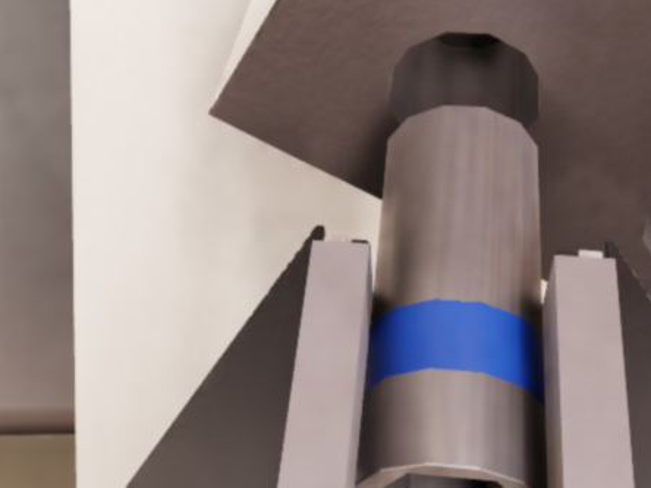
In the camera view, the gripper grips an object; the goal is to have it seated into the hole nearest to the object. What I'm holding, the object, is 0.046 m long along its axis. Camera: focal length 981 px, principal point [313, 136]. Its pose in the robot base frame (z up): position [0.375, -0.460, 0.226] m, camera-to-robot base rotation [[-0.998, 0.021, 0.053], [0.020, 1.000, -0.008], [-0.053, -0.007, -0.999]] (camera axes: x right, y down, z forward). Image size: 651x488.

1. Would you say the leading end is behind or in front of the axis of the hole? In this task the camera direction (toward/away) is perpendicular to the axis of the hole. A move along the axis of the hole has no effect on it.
behind
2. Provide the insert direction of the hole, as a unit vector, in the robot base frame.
[-0.13, -0.64, -0.76]
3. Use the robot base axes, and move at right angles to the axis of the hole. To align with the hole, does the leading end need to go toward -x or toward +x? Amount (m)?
+x, 0.0001 m
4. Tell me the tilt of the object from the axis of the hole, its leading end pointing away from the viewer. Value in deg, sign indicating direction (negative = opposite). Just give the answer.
-9.9
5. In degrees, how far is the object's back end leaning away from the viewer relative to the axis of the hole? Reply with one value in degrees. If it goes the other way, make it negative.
9.9
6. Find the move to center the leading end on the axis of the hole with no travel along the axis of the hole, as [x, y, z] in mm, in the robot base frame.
[0.1, -3.6, 3.0]
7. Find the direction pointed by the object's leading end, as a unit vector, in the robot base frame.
[-0.10, -0.76, -0.64]
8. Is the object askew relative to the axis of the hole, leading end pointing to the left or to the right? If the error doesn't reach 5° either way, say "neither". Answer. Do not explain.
neither
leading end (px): [461, 153]
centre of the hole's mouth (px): [463, 96]
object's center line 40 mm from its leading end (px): [451, 447]
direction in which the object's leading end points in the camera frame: [0.12, -0.76, 0.64]
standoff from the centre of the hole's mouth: 0.0061 m
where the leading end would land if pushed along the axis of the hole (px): [462, 124]
